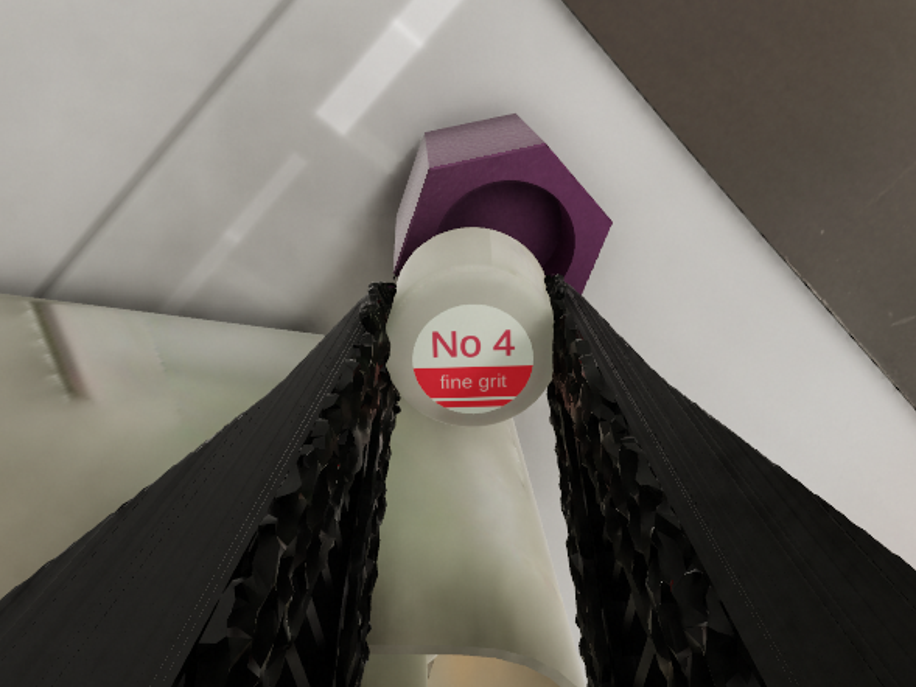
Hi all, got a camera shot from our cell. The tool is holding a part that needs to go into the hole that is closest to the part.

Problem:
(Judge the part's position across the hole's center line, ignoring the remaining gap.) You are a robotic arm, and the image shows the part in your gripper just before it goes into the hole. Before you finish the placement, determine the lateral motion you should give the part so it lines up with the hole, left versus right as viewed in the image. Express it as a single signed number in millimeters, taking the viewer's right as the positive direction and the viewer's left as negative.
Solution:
+10 mm

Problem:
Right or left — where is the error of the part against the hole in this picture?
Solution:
Left

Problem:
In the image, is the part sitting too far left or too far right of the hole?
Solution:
Left

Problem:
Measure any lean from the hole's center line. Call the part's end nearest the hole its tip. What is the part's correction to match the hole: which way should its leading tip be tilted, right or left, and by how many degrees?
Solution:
Left, 6 degrees

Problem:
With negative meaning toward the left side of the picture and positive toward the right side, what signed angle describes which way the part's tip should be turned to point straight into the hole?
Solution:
-6°

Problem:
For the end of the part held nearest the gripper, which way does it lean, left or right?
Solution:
left

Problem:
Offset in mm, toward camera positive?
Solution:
-1 mm

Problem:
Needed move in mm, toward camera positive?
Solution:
1 mm

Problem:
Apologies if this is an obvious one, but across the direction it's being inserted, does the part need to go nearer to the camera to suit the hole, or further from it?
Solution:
nearer

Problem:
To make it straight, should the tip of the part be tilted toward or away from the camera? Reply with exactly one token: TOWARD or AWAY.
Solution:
TOWARD
